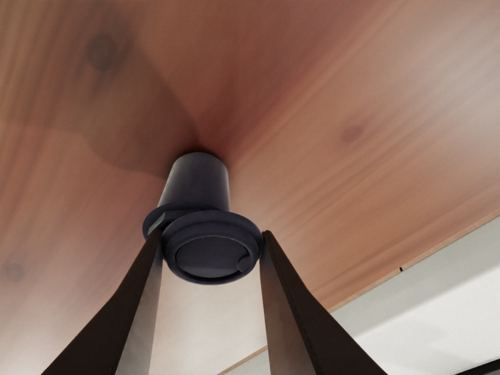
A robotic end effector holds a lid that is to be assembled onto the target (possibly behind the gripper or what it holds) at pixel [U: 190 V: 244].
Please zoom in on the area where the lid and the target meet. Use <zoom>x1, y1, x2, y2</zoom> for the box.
<zoom>150, 165, 360, 375</zoom>
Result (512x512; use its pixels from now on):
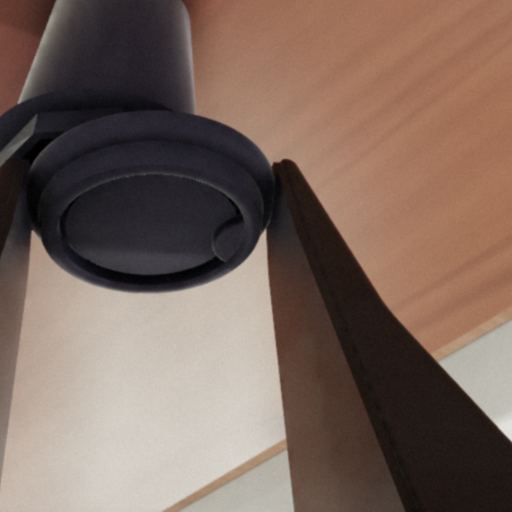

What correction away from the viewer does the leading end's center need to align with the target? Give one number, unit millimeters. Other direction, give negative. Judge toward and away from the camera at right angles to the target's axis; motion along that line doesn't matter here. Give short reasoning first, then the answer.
Leading end at (151, 193), target at (98, 193)
Gap along the axis ≈ 1.7 mm
Pushed straight on, it lands at (152, 184)
Its miss has a component of 14.7 px toward the viewer
Scale that way ≈ 4.2 px/mm
Offset = 14.7 / 4.2 = 3.5 mm
So: 3.5

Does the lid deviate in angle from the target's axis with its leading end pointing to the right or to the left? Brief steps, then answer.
Leading end at (151, 193)
10 mm back along its center line: (152, 251)
If it were straight, that would be at (146, 251)
The difference has a component of 5.4 px to the right
At about 7.28 px/mm, that's 5.4 / 7.28 = 0.7 mm
Its tail end leans asin(0.7 / 10) = 4° that way, so its leading end points to the left
So: Left

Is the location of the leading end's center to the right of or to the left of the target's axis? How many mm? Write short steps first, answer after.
Leading end at (151, 193), target at (98, 193)
Gap along the axis ≈ 1.7 mm
Pushed straight on, it lands at (152, 184)
Its miss has a component of 53.1 px to the right
Scale that way ≈ 6.82 px/mm
Offset = 53.1 / 6.82 = 7.8 mm
So: Right, 7.8 mm

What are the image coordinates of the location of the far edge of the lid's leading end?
(141, 264)

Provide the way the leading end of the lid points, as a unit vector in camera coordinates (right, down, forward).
[-0.07, -0.69, 0.72]

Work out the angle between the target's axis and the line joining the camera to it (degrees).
53°

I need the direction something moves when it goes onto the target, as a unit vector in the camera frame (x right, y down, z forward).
[0.00, -0.69, 0.72]

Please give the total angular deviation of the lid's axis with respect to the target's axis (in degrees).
4°

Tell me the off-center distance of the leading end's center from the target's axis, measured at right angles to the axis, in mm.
8.5 mm
